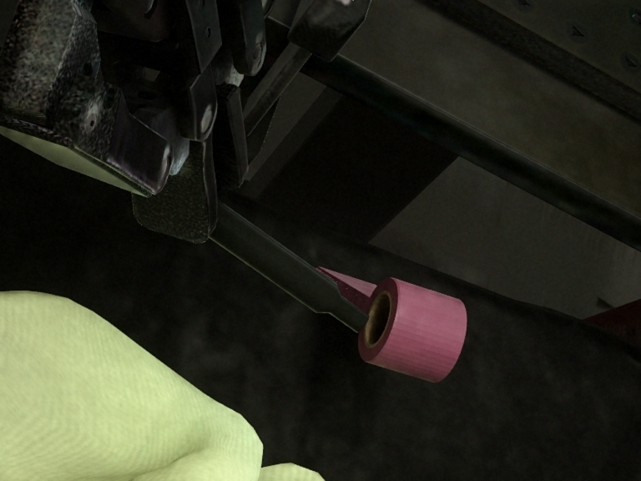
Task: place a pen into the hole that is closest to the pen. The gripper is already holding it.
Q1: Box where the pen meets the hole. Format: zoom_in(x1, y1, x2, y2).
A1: zoom_in(240, 230, 400, 390)
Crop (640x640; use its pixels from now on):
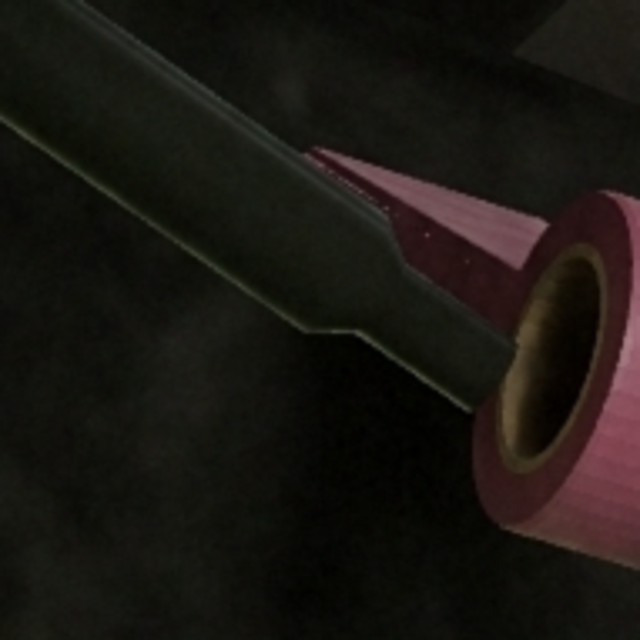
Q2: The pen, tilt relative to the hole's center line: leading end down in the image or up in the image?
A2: Down
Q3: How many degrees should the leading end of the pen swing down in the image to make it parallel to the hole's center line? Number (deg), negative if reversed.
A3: -17
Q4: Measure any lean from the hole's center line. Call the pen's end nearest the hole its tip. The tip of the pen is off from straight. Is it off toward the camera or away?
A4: toward
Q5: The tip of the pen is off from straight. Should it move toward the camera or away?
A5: away
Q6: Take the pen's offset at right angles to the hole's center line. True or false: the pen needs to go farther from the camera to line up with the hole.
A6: False
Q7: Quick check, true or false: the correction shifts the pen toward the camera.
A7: True
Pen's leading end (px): [492, 376]
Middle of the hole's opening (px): [551, 358]
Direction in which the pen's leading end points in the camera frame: [0.80, 0.57, 0.19]
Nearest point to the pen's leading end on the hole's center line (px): [518, 348]
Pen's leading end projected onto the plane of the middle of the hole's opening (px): [524, 386]
